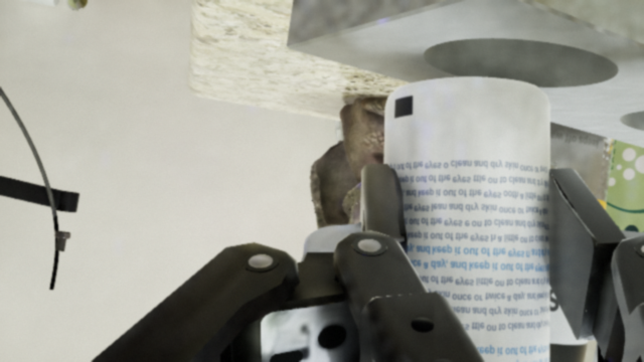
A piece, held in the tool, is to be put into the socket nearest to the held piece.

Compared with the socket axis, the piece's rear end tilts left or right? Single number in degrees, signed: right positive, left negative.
6.7
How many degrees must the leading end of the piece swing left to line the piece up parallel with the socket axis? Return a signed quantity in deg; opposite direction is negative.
-6.7
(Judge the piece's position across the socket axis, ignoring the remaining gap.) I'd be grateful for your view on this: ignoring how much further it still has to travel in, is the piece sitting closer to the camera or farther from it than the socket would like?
farther
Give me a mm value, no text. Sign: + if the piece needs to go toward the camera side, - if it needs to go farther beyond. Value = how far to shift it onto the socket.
12.3
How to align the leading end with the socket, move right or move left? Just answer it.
right
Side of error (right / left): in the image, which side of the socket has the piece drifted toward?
Left
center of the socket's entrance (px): (517, 65)
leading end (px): (466, 91)
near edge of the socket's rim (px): (524, 39)
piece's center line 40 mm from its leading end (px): (464, 263)
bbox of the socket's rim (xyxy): [423, 38, 618, 87]
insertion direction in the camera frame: [0.14, -0.99, 0.06]
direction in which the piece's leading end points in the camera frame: [0.03, -1.00, 0.08]
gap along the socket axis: 0.0042 m
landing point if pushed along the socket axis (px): (468, 73)
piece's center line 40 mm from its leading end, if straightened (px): (443, 261)
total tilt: 6.7°
